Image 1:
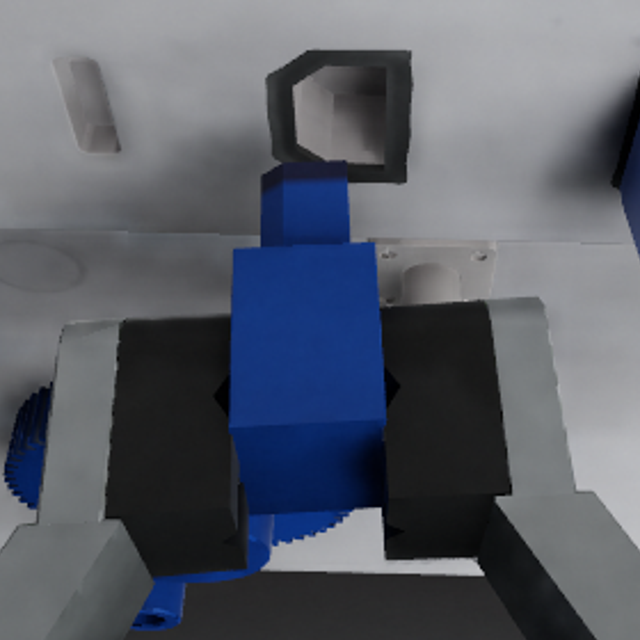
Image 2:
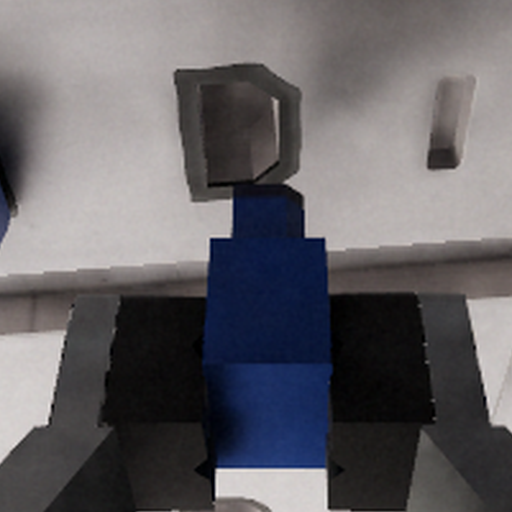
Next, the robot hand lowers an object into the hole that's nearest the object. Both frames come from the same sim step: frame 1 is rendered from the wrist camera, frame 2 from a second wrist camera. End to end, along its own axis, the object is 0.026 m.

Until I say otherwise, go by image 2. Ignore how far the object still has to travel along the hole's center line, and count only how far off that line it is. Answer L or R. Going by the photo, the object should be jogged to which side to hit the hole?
L
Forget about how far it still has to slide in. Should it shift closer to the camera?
Yes
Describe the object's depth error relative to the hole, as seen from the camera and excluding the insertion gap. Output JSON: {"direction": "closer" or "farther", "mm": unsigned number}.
{"direction": "farther", "mm": 3.1}
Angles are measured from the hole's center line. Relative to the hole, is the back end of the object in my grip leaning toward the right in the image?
No
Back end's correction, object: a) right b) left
a
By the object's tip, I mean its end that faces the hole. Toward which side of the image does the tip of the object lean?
Right
